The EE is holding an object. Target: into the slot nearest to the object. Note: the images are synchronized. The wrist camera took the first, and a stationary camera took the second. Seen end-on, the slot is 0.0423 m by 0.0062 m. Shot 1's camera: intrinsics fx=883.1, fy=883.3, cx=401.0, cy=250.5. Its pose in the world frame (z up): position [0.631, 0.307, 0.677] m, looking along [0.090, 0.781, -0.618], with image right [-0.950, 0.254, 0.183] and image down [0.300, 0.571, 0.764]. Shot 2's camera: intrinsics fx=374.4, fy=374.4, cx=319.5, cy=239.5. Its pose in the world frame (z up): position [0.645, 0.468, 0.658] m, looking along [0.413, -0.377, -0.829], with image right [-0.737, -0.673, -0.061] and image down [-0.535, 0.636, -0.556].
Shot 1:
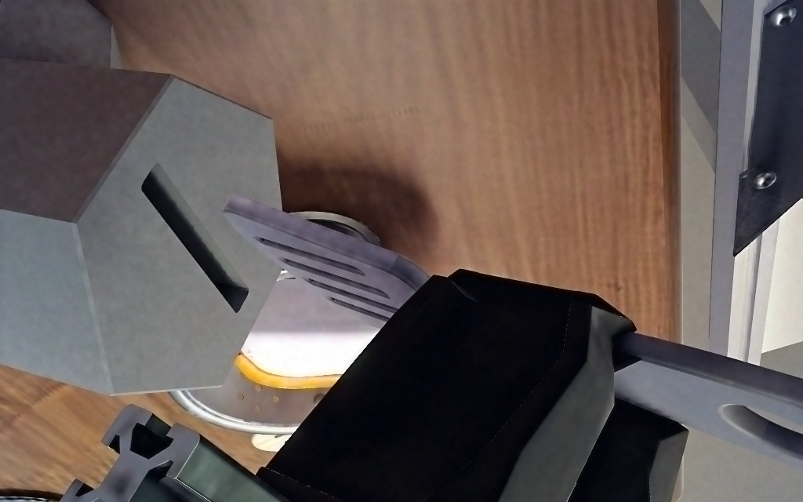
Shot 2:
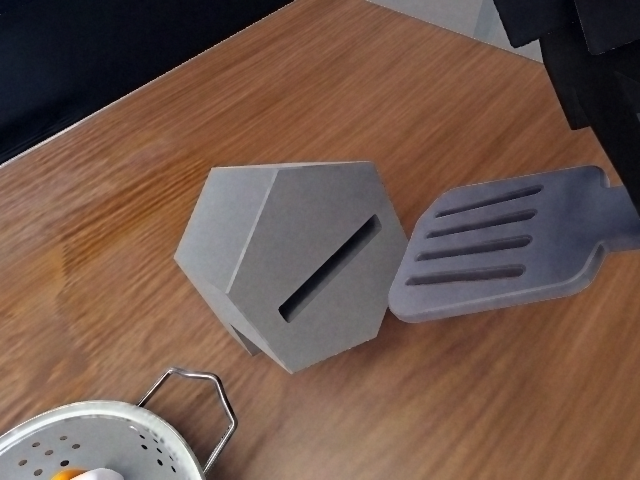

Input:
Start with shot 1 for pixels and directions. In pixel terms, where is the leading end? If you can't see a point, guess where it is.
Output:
(277, 255)

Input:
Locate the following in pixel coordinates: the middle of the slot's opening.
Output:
(200, 244)

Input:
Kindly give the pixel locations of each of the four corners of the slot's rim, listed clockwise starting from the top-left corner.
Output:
(157, 160), (250, 290), (237, 314), (139, 187)

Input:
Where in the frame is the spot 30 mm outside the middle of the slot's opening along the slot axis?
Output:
(336, 270)

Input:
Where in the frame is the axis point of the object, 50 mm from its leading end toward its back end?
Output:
(510, 332)

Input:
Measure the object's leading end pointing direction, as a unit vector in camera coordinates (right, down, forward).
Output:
[-0.72, -0.20, 0.66]

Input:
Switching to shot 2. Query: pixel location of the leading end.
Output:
(406, 253)

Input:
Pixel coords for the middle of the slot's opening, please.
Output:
(334, 265)

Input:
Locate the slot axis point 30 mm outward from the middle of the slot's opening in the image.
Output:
(416, 292)

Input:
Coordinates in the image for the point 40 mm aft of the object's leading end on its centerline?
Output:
(601, 221)

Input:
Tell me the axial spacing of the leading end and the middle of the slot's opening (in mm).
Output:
22.8 mm

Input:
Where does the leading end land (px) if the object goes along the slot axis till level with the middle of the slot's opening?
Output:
(346, 239)

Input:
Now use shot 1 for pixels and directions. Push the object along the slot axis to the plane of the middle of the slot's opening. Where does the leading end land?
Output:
(173, 236)

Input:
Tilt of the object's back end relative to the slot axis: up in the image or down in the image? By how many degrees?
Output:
down, 5.0°

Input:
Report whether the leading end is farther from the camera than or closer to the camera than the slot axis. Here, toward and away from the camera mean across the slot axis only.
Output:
closer

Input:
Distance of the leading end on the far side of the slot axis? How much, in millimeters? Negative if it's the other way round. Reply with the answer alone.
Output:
-8.5

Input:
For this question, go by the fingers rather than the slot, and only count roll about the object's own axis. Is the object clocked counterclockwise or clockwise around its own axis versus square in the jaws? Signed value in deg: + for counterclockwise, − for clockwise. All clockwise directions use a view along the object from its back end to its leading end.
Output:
6.2

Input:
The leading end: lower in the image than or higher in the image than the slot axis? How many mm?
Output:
higher, 0.6 mm

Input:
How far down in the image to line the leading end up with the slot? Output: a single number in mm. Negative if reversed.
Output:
0.6

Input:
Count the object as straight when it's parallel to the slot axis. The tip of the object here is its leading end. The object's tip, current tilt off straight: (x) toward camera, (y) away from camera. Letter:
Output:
y

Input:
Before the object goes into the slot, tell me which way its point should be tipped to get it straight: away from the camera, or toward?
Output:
Toward

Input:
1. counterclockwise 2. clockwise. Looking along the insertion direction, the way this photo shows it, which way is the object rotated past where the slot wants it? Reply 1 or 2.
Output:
1

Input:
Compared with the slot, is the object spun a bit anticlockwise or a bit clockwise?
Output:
anticlockwise
